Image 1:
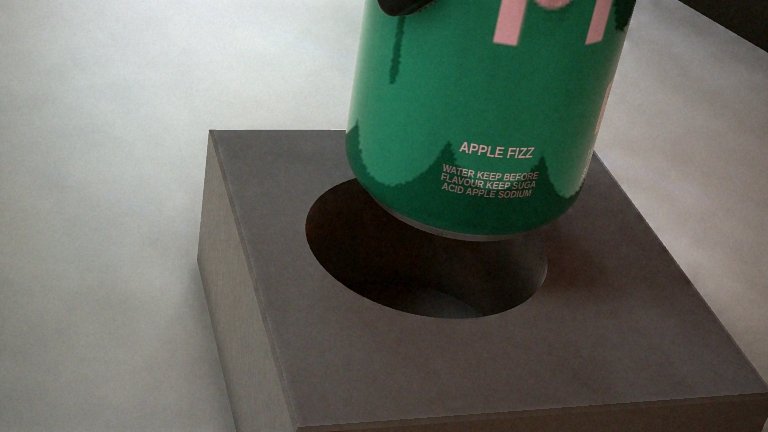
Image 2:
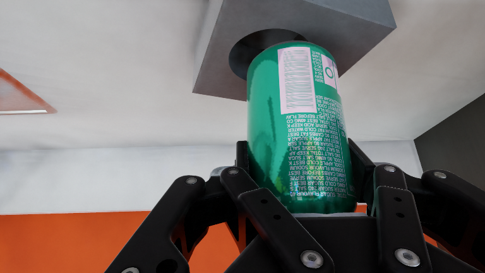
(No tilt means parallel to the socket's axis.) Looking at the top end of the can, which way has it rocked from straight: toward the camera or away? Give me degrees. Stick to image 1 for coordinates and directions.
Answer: Toward the camera, 2°
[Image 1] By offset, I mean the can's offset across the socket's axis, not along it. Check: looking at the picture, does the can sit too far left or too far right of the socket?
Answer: Too far right
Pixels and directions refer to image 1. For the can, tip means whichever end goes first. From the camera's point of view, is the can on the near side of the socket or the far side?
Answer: The far side.
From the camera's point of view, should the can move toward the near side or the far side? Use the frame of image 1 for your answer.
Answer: Toward the near side.
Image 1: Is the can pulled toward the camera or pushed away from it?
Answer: pushed
